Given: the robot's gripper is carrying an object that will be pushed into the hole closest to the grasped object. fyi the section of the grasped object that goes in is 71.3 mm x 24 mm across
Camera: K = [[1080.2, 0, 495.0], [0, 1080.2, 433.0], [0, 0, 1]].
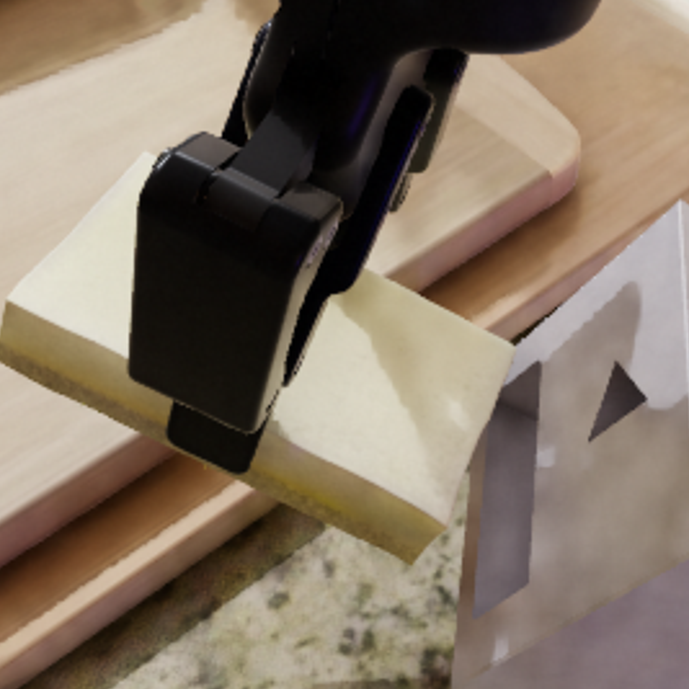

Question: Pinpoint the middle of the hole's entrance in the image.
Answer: (508, 481)
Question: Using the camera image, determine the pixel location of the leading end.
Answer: (471, 451)
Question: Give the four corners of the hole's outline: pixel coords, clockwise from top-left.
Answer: (490, 398), (541, 354), (530, 584), (471, 621)
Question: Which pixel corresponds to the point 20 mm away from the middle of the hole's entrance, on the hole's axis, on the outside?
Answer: (445, 453)
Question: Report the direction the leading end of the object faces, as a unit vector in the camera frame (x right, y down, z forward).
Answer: [0.88, 0.46, 0.12]
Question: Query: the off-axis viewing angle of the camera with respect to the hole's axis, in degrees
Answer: 63 degrees
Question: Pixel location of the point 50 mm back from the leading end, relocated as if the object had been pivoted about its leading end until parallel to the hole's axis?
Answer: (303, 376)
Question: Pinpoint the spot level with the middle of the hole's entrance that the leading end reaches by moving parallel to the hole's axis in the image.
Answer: (505, 467)
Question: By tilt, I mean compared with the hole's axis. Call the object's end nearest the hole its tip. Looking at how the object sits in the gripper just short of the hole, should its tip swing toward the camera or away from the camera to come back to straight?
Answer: Its tip should swing 18° away from the camera.
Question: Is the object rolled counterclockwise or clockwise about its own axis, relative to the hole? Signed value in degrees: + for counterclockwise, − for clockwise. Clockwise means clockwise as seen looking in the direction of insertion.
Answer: 3
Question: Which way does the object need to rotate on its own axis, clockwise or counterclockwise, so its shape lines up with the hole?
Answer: clockwise
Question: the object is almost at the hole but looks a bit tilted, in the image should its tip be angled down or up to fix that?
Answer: its tip should be angled up.
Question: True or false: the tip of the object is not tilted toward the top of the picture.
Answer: True
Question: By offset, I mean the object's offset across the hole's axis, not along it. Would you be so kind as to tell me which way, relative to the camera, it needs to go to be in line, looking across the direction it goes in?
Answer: Toward the camera
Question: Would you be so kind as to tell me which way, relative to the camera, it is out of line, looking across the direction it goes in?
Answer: Away from the camera
